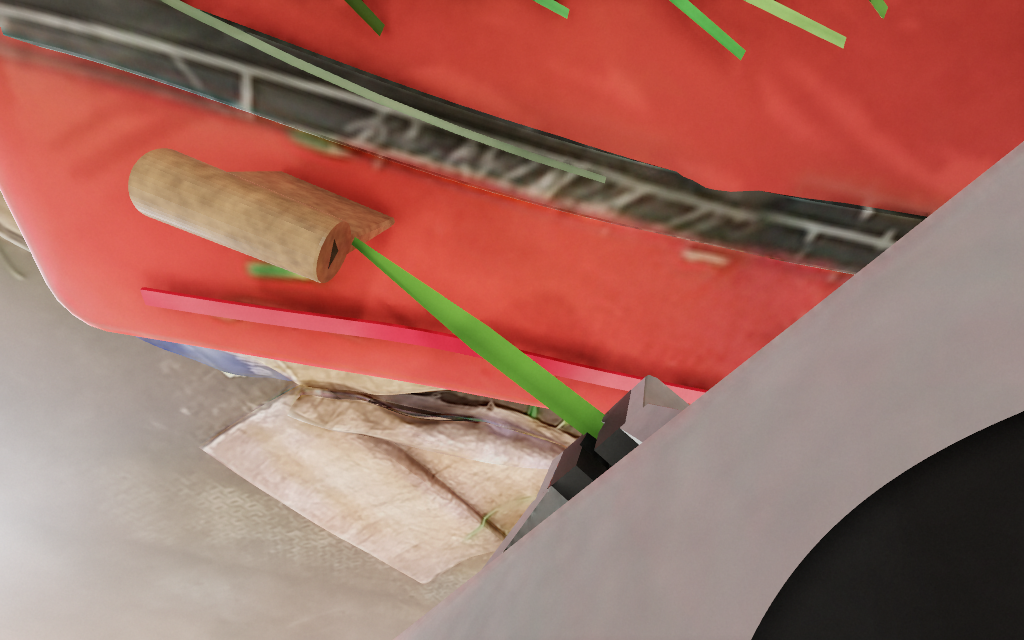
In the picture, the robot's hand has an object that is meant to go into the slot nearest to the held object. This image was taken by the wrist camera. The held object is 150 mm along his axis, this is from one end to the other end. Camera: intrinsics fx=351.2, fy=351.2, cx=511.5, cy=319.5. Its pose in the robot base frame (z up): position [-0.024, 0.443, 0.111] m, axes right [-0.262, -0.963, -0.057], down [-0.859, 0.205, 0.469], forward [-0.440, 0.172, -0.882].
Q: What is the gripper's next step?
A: Tilt the object's back end 15 deg up in the image and 7 deg away from the camera, pivoting on its leading end. Shift the object 4.3 mm down in the image and 2.2 mm toward the camera. Then push it straight in.
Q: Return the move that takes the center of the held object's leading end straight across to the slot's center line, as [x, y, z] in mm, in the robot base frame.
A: [-2.2, 1.7, 3.9]
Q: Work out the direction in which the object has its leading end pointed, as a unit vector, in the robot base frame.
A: [0.73, 0.64, -0.23]
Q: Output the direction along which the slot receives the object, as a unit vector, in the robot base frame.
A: [0.62, 0.79, 0.00]
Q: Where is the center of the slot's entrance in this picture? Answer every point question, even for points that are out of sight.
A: (334, 252)
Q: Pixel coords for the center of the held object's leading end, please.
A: (353, 240)
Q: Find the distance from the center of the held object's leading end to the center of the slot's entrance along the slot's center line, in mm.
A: 2.1 mm
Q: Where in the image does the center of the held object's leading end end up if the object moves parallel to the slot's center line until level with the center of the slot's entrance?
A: (345, 236)
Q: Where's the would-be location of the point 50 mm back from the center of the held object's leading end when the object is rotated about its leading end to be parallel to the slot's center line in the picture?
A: (546, 319)
